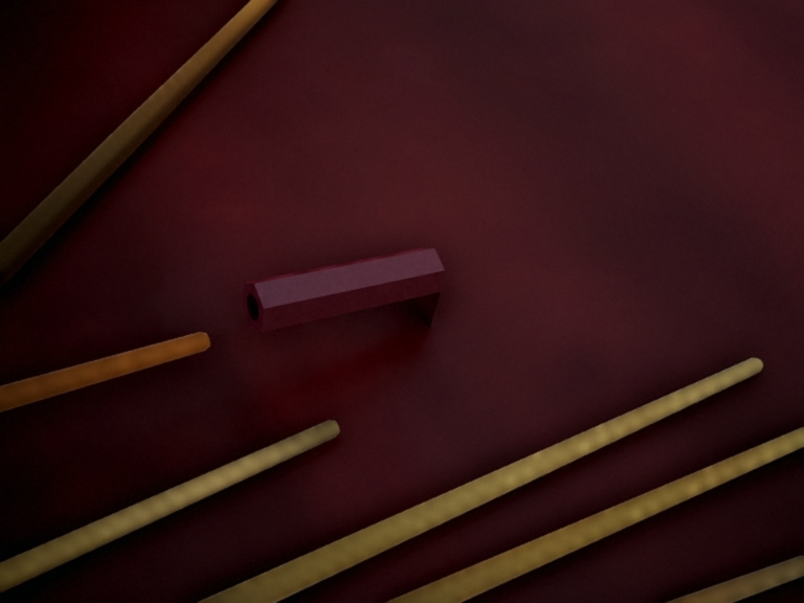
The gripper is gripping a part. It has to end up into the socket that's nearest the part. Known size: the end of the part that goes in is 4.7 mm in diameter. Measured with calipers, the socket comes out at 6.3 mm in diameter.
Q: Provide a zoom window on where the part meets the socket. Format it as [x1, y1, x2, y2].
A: [120, 260, 340, 480]
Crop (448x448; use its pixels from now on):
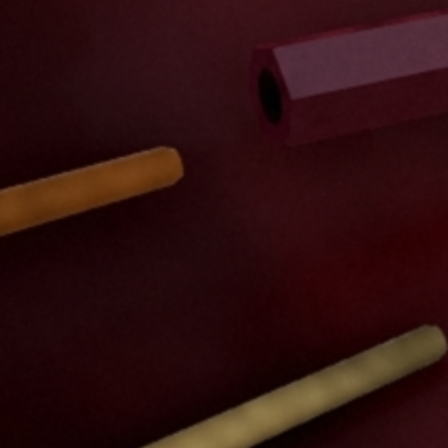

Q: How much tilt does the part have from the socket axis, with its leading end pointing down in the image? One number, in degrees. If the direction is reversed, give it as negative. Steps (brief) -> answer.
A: Leading end at (178, 162)
10 mm back along its center line: (88, 188)
If it were straight, that would be at (88, 182)
The difference has a component of 5.6 px down in the image
At about 9.4 px/mm, that's 5.6 / 9.4 = 0.6 mm
Its rear end leans asin(0.6 / 10) = 3° that way, so its leading end points up in the image
Answer: -3

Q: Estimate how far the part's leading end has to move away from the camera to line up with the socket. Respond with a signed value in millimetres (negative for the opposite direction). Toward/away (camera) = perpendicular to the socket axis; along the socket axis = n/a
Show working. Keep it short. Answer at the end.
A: Leading end at (178, 162), socket at (269, 96)
Gap along the axis ≈ 10.3 mm
Pushed straight in, it lands at (265, 143)
Its miss has a component of 14.1 px away from the camera
Scale that way ≈ 3.25 px/mm
Offset = 14.1 / 3.25 = 4.3 mm
Answer: -4.3

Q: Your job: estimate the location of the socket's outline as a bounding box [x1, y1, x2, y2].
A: [257, 67, 282, 124]

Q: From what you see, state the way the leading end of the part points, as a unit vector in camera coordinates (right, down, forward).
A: [0.86, -0.25, 0.45]

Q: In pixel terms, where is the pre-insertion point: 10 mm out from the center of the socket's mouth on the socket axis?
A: (182, 114)
